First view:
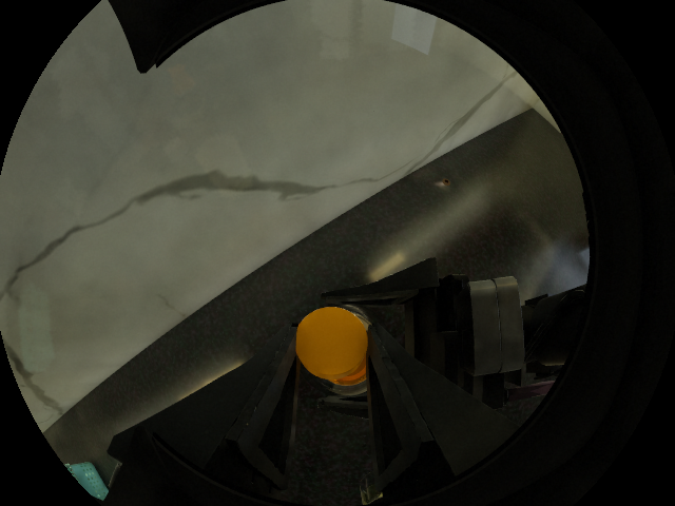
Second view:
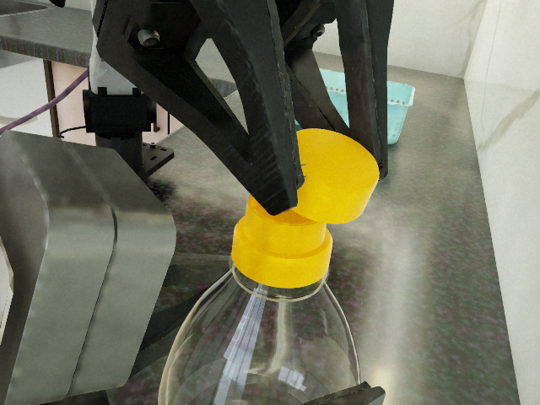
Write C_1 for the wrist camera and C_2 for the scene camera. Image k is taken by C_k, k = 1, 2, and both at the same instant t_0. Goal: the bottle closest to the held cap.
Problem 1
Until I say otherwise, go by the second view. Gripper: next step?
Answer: Tilt the held cap's tail end 9 degrees left and 11 degrees farther from the camera, pivoting on its leading end. Shift the held cap 8.7 mm left and 1.4 mm closer to the camera. Then guide it straight on.

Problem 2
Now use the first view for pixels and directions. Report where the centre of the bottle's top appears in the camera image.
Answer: (347, 357)

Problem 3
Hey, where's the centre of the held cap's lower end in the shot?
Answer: (331, 346)

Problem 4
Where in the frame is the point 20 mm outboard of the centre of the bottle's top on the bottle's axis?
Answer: (349, 360)

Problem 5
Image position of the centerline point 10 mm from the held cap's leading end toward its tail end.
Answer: (331, 341)

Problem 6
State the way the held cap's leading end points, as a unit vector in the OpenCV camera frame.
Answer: [-0.01, 0.58, 0.81]

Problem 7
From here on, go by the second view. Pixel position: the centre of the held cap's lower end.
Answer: (319, 189)

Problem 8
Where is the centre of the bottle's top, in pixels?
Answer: (288, 202)

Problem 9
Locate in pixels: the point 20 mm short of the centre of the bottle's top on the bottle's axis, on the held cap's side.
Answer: (296, 142)

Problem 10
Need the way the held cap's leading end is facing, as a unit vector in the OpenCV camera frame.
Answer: [-0.24, 0.72, 0.65]

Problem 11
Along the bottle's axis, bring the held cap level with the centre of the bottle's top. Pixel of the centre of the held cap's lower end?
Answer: (316, 205)

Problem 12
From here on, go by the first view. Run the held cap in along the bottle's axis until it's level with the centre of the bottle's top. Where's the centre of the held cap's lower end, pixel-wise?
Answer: (331, 346)

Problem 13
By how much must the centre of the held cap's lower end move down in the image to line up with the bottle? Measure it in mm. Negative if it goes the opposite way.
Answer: 5.0
